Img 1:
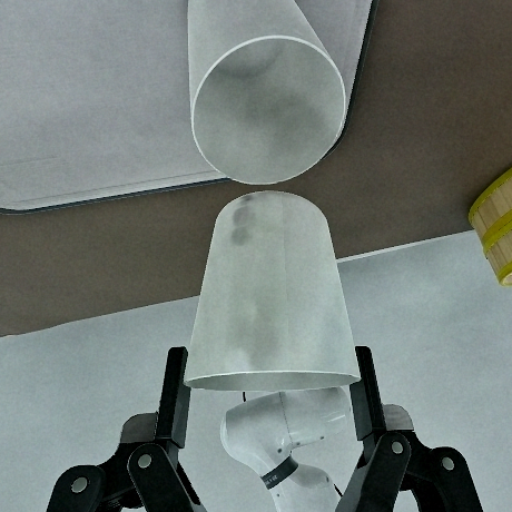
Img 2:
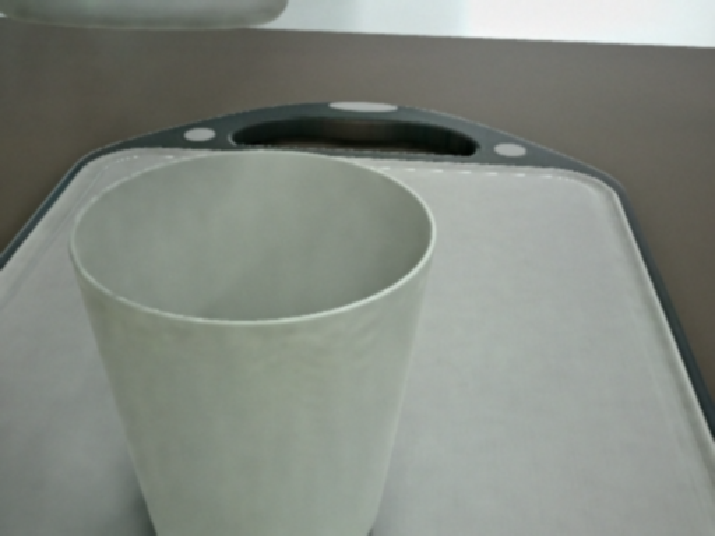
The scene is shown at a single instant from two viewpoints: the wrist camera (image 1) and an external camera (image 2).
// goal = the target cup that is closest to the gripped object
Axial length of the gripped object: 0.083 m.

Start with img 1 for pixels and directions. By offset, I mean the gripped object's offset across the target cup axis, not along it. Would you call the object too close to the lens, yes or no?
No

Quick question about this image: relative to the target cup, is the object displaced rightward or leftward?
It's displaced leftward.

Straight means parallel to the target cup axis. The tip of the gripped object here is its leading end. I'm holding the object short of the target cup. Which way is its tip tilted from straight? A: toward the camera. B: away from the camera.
B

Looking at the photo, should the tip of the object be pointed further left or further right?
It should be pointed further left.

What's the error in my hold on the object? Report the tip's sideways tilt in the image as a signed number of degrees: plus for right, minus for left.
12.5°

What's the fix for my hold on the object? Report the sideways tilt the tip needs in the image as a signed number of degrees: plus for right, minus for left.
-12.5°
